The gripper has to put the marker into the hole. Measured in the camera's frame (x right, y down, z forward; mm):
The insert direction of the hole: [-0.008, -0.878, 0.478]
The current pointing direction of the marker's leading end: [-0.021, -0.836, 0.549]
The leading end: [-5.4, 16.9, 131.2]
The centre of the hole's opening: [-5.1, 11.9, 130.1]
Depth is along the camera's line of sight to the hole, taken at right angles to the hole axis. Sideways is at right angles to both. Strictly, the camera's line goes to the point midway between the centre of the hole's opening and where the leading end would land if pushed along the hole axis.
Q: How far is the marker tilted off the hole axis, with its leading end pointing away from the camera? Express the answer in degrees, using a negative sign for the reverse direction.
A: +5
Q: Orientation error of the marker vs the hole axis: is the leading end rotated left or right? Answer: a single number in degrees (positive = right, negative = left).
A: -1
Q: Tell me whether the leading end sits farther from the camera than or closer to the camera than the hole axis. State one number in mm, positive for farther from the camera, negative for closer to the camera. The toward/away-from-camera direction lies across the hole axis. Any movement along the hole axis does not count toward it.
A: +3
